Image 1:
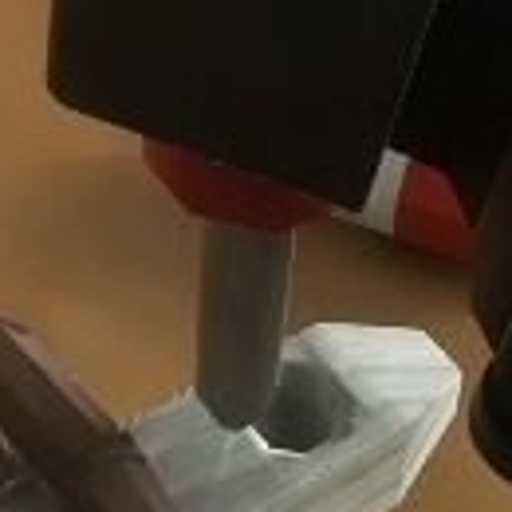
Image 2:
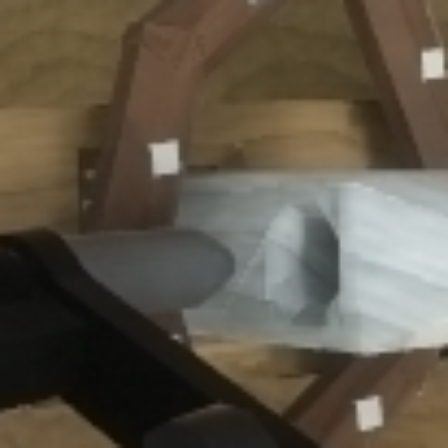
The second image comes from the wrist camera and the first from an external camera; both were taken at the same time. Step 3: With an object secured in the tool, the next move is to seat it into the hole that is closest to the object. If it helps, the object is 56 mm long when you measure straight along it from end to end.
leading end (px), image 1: (233, 420)
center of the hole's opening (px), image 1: (294, 408)
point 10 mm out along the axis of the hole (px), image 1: (296, 331)
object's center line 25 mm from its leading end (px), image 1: (253, 184)
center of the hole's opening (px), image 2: (302, 262)
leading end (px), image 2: (227, 263)
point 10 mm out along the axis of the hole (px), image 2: (193, 271)
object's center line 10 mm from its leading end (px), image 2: (124, 272)
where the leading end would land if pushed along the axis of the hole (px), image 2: (258, 261)
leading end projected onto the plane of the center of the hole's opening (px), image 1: (234, 441)
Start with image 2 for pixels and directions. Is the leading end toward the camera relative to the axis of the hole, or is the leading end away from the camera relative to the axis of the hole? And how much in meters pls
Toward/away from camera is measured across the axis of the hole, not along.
away, 0.006 m
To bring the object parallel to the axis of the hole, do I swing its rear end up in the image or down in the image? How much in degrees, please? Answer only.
up, 0.7 degrees
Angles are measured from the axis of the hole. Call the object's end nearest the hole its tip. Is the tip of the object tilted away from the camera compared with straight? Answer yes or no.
yes
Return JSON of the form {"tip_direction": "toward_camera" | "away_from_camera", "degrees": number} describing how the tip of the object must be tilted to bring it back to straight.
{"tip_direction": "toward_camera", "degrees": 4.9}
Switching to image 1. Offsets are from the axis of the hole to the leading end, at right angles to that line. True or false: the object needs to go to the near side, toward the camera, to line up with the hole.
False
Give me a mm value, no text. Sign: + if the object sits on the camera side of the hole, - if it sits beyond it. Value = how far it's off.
3
